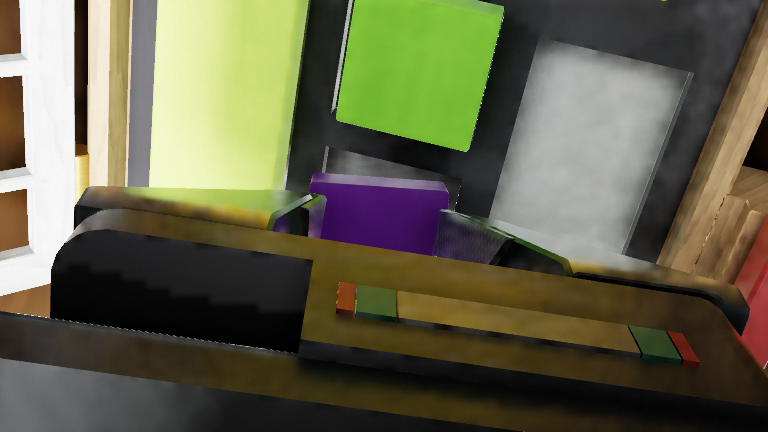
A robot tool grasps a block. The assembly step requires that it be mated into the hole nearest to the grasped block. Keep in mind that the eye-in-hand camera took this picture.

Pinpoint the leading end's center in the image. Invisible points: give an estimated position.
[373, 240]

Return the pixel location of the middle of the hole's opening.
[381, 222]

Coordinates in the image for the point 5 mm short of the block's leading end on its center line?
[374, 246]

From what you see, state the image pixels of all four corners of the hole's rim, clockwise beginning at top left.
[325, 145], [463, 178], [434, 293], [307, 261]

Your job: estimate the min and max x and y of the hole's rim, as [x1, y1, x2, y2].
[307, 145, 463, 293]

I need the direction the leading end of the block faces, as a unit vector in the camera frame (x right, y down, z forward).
[-0.03, -0.23, 0.97]

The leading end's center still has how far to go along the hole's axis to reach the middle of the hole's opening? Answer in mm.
9 mm

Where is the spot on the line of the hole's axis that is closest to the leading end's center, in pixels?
[374, 241]

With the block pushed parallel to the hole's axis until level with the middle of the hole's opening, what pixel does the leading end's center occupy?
[381, 220]

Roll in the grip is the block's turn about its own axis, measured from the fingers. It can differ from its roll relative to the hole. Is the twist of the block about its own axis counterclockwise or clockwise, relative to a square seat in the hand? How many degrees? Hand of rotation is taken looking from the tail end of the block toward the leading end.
counterclockwise, 5°

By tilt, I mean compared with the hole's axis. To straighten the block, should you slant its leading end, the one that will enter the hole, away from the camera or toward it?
toward

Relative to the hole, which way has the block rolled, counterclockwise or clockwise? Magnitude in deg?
counterclockwise, 7°

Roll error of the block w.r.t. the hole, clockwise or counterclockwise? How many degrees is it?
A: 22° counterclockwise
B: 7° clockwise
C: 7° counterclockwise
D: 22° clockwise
C

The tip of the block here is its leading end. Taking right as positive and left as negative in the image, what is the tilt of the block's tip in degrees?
-6°

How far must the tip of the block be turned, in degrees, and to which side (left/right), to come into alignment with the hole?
6 degrees, right

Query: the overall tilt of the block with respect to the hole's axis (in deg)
19°
